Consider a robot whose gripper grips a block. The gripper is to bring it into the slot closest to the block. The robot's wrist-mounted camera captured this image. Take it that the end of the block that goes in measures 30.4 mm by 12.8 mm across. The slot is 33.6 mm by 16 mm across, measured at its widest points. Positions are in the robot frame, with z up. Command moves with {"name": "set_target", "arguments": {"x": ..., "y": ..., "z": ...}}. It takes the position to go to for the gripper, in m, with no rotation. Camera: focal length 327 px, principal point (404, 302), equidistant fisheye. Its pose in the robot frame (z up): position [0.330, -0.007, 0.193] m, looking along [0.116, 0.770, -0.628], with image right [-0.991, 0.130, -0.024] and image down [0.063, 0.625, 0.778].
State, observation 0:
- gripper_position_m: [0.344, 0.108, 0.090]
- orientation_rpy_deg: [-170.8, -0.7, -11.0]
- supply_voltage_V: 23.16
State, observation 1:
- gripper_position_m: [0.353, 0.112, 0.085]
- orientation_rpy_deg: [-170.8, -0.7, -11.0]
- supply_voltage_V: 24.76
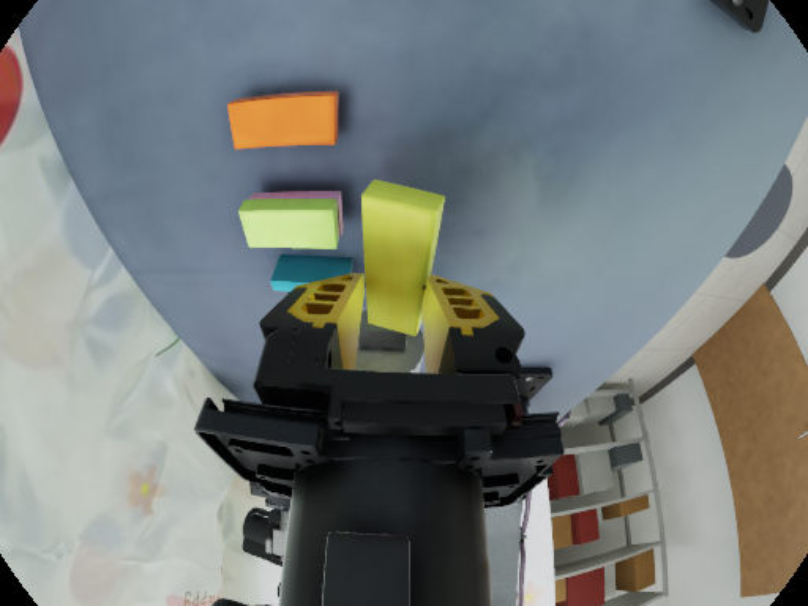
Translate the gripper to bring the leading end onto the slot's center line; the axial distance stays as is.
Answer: {"name": "set_target", "arguments": {"x": 0.361, "y": 0.110, "z": 0.085}}
